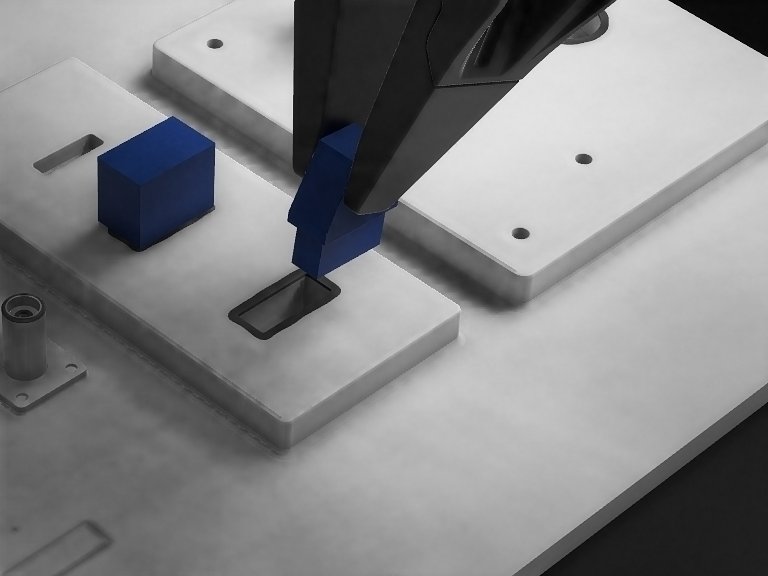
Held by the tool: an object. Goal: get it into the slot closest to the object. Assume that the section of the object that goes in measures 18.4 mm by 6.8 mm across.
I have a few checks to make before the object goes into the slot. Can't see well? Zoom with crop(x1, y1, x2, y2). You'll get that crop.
crop(220, 40, 550, 370)
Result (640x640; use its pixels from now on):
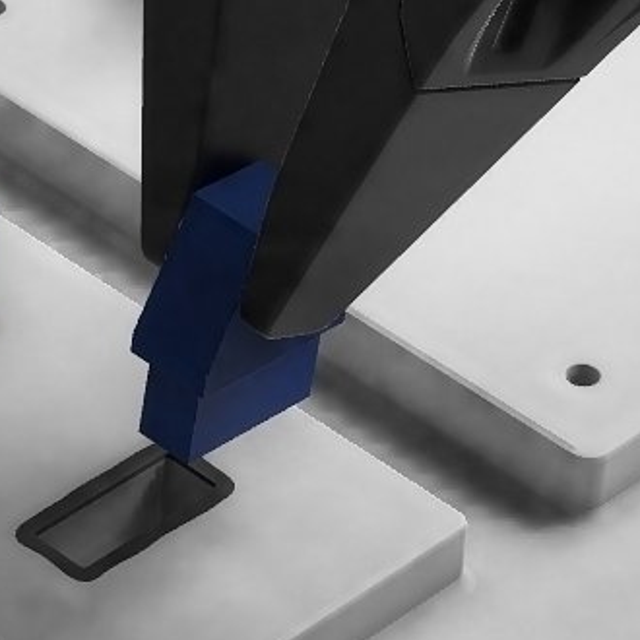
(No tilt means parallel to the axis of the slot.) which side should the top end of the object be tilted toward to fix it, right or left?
left
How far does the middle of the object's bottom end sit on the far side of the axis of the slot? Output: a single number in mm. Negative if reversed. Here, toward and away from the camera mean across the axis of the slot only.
+2.7
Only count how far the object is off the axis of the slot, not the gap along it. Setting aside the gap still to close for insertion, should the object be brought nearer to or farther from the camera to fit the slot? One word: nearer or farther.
nearer
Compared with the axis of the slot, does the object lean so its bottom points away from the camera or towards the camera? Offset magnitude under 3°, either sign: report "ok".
ok
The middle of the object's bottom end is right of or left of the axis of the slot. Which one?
Right
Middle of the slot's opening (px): [126, 509]
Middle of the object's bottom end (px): [224, 413]
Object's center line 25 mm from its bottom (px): [259, 210]
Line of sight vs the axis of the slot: 50°
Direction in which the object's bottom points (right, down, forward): [-0.15, 0.78, 0.60]
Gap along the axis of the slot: 11.0 mm
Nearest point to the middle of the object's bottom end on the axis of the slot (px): [130, 425]
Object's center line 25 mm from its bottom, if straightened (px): [237, 214]
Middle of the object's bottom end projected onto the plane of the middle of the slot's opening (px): [219, 497]
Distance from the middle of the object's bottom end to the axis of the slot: 9.7 mm
